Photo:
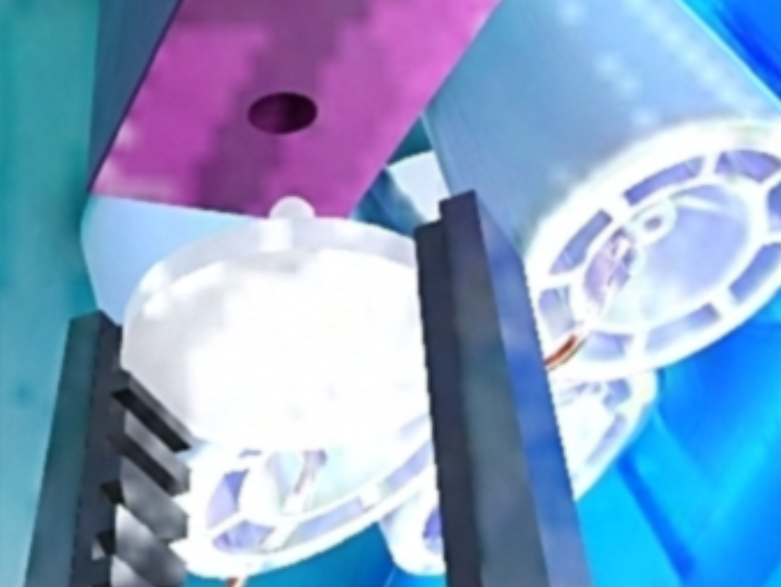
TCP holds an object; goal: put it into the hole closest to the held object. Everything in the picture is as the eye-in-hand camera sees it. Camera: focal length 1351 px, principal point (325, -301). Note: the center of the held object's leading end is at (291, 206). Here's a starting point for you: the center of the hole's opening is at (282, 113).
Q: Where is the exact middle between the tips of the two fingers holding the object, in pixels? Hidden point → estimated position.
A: (294, 301)

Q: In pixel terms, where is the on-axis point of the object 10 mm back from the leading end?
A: (295, 296)

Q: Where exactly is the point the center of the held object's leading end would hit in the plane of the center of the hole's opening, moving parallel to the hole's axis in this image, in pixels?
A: (286, 123)

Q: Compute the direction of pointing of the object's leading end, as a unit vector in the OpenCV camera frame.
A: [-0.05, -0.54, 0.84]

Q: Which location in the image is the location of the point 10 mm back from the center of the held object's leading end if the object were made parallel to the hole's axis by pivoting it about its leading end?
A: (297, 301)

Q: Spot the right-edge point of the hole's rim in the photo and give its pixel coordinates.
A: (318, 111)

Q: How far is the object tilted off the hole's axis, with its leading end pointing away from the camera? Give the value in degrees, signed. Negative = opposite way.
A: 6

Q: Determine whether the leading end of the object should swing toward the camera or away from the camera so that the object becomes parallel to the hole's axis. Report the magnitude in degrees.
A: Toward, 6°

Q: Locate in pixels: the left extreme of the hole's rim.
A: (247, 116)

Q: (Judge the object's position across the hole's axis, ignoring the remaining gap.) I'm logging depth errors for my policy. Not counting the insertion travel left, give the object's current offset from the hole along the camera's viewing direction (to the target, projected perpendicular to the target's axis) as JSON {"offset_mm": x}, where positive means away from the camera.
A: {"offset_mm": 1.9}

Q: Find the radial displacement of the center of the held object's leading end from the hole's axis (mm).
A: 2.0 mm

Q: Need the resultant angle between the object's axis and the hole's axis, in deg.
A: 6°
